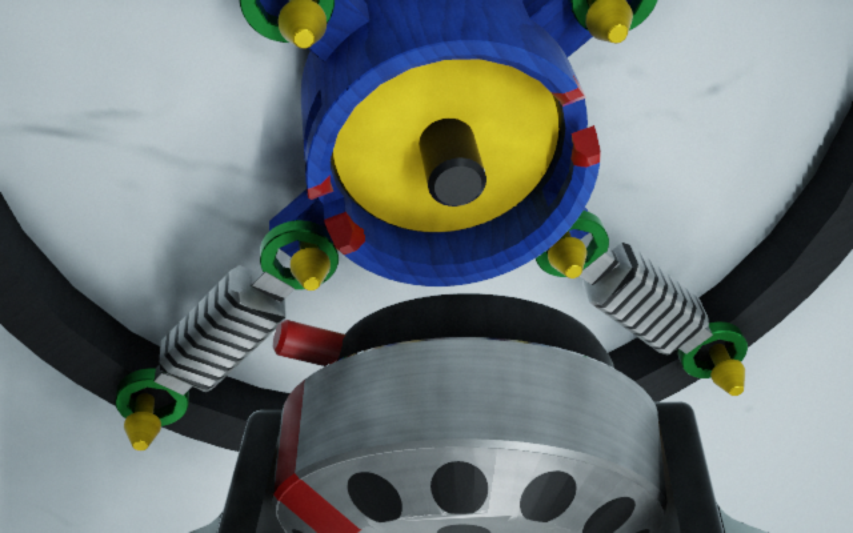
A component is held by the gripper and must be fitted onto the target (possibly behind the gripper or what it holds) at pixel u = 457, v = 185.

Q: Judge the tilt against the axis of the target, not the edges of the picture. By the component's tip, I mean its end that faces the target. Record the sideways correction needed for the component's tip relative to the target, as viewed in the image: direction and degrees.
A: Left, 11.6°
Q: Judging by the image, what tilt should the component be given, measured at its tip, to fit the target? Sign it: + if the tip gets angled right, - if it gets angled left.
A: -11.6°
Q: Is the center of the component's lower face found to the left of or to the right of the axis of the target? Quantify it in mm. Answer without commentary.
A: 5.6 mm left
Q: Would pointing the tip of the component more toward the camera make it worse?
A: Yes
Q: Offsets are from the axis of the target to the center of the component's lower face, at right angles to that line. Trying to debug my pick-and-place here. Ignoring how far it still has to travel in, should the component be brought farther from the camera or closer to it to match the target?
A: Closer
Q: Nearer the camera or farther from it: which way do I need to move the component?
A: Nearer the camera.
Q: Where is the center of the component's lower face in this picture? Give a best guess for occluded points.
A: (469, 362)
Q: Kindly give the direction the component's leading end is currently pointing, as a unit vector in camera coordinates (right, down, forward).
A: [0.03, -0.83, 0.55]
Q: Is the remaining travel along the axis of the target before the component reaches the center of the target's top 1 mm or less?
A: No
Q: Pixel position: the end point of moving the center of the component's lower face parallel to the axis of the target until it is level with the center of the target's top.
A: (438, 222)
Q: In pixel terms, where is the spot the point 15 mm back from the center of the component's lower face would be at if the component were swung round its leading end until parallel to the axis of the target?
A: (483, 427)
